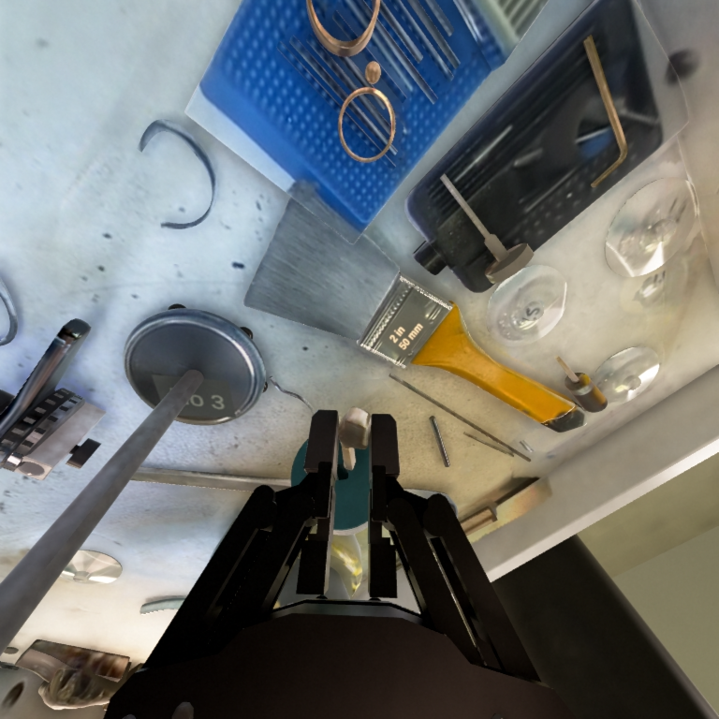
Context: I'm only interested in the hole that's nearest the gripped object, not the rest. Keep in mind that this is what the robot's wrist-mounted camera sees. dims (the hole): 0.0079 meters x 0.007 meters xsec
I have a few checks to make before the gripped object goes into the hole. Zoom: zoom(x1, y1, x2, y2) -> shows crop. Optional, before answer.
zoom(290, 410, 390, 510)
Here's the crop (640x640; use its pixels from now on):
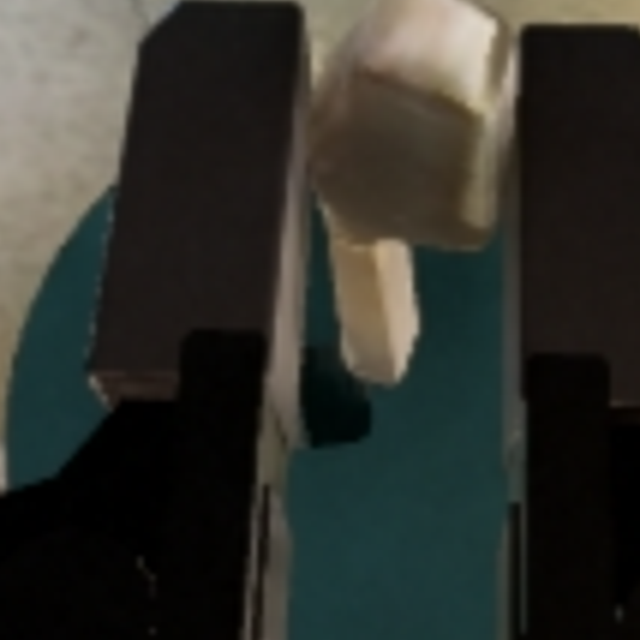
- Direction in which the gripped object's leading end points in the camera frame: [0.00, 0.56, 0.83]
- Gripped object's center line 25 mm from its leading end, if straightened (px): x=370, y=250
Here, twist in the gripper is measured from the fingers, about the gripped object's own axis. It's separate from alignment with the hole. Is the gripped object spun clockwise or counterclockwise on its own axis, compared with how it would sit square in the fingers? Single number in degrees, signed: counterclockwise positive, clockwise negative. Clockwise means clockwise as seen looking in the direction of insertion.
-16
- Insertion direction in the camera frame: [0.00, 0.57, 0.82]
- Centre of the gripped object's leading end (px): x=381, y=348
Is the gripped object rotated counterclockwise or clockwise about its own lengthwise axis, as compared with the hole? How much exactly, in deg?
24° clockwise
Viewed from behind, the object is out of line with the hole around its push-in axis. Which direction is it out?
Clockwise
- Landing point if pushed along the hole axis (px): x=383, y=360
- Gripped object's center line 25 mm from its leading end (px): x=371, y=255
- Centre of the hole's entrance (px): x=325, y=393
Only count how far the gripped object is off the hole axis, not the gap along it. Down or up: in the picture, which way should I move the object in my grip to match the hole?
down
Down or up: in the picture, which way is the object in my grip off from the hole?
up
